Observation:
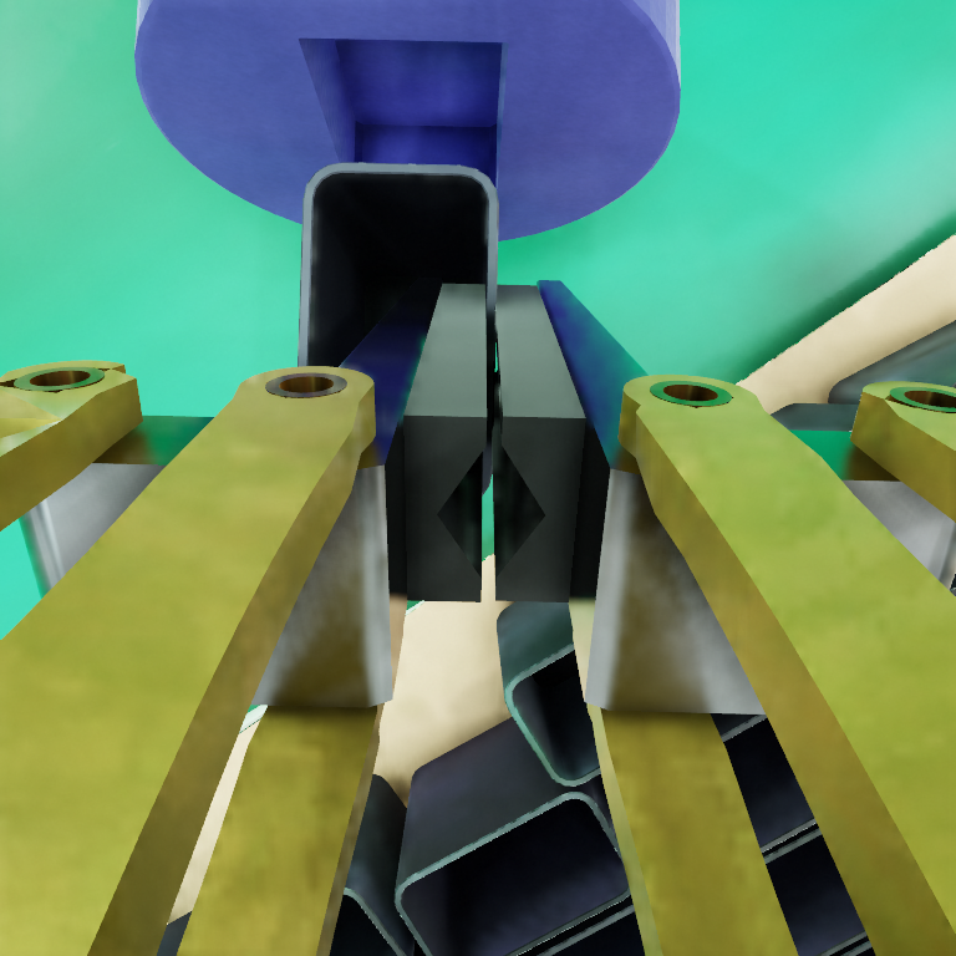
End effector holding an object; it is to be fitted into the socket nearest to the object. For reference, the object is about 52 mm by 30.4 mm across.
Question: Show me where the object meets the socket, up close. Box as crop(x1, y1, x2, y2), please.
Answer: crop(200, 0, 650, 450)
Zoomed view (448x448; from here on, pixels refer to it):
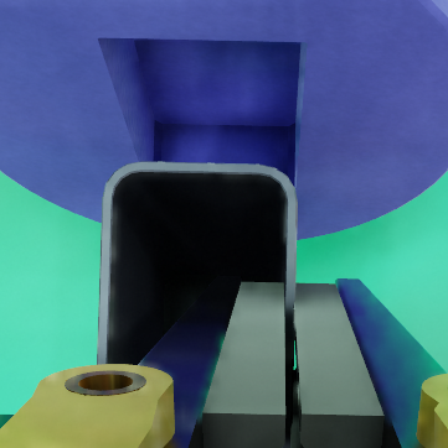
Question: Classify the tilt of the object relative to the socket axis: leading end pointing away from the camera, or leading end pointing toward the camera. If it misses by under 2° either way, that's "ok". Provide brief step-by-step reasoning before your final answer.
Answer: If it were straight, the object would be seen about 65° from end-on
It's seen about 69° from end-on
Its back end leans 69 - 65 = 4° away from the camera, so its leading end points toward the camera
=> toward
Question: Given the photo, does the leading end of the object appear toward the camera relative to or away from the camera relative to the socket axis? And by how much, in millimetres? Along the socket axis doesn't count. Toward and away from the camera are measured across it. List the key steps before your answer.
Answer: Leading end at (214, 225), socket at (215, 139)
Gap along the axis ≈ 17.2 mm
Pushed straight in, it lands at (216, 140)
Its miss has a component of 1.4 px away from the camera
Scale that way ≈ 2.91 px/mm
Offset = 1.4 / 2.91 = 0.5 mm
=> 0.5 mm away
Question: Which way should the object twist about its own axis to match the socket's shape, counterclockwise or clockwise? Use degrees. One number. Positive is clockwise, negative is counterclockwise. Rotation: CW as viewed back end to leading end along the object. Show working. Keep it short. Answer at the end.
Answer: Across its leading end, its midline runs from (146, 224) to (282, 227)
Matched to the socket, that would run from (146, 223) to (282, 227)
So it's rolled about 0°
=> 0
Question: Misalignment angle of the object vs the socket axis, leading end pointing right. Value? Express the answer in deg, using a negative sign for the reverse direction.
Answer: 0
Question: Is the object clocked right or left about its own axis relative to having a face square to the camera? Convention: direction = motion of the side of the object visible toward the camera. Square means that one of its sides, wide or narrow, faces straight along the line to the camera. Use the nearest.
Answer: left
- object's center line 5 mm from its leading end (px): (214, 251)
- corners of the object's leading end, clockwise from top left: (116, 159), (284, 163), (281, 270), (166, 268)
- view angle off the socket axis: 59°
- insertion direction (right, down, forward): [0.01, -0.99, 0.10]
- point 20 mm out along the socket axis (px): (212, 238)
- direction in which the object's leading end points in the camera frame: [0.02, -1.00, 0.03]
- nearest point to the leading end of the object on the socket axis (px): (213, 224)
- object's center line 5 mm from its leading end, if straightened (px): (214, 250)
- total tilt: 4°
